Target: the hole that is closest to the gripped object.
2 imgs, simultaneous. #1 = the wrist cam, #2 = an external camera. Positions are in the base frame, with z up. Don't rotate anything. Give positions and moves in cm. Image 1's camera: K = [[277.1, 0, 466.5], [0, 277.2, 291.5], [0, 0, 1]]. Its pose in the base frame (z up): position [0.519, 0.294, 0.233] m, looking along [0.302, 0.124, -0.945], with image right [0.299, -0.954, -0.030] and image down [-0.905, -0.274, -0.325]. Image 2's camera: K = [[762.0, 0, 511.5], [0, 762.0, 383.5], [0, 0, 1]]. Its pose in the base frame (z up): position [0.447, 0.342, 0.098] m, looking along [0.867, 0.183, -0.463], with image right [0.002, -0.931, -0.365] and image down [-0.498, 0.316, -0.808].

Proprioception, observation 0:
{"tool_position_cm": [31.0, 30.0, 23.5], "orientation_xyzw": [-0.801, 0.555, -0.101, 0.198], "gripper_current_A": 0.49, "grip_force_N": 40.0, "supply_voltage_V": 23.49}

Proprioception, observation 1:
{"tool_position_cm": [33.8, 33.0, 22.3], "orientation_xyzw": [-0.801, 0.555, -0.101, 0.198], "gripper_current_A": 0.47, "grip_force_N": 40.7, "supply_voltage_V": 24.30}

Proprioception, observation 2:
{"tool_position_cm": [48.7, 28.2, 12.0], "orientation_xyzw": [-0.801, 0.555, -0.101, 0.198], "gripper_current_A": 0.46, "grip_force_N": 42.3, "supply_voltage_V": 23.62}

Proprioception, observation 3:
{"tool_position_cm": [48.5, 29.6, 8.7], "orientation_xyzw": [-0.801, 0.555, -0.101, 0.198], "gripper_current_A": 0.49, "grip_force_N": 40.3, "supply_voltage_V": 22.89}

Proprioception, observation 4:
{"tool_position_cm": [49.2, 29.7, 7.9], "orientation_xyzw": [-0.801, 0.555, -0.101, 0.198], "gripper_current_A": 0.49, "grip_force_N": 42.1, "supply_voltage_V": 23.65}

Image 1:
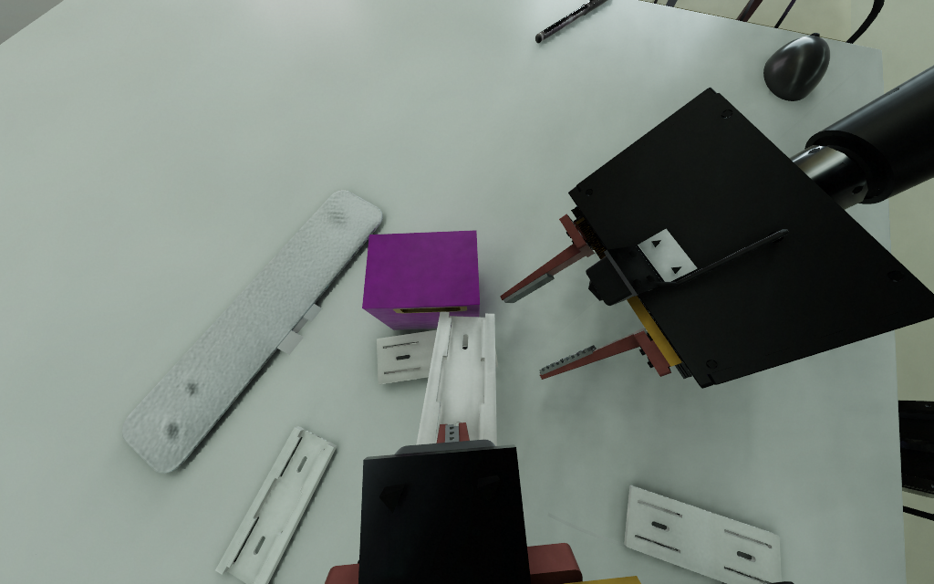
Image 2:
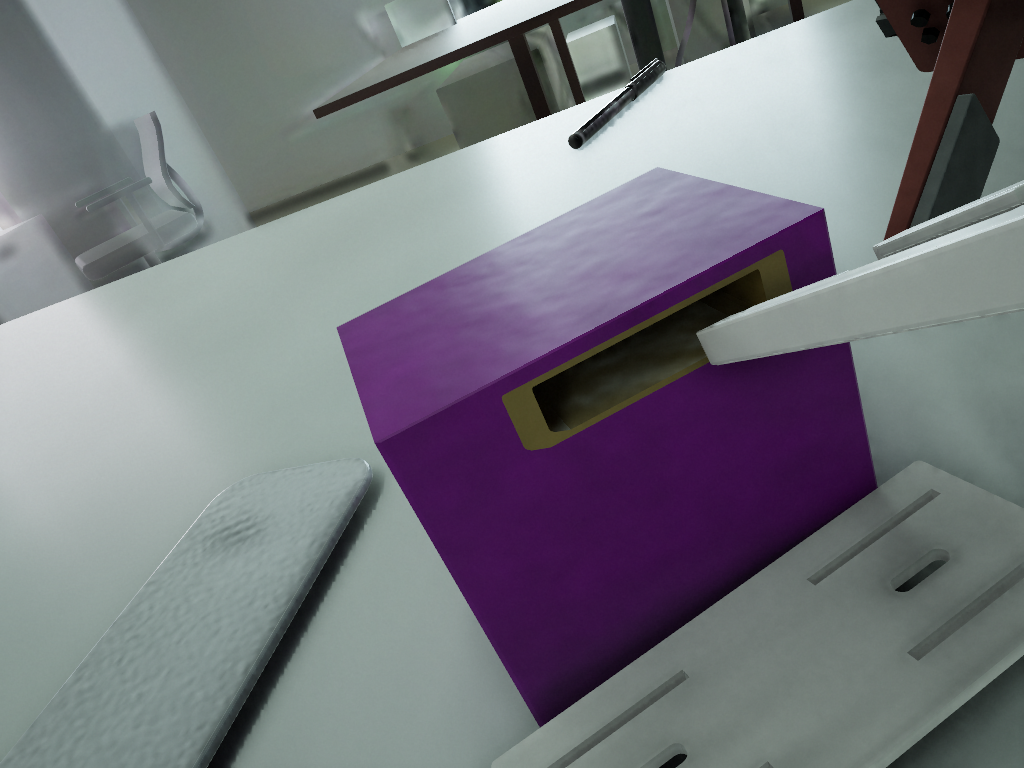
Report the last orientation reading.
[-0.801, 0.555, -0.101, 0.198]
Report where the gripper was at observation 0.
[31.0, 30.0, 23.5]
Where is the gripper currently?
[49.2, 29.7, 7.9]
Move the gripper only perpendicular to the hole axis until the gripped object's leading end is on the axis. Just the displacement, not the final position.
[-0.9, 2.6, 0.2]
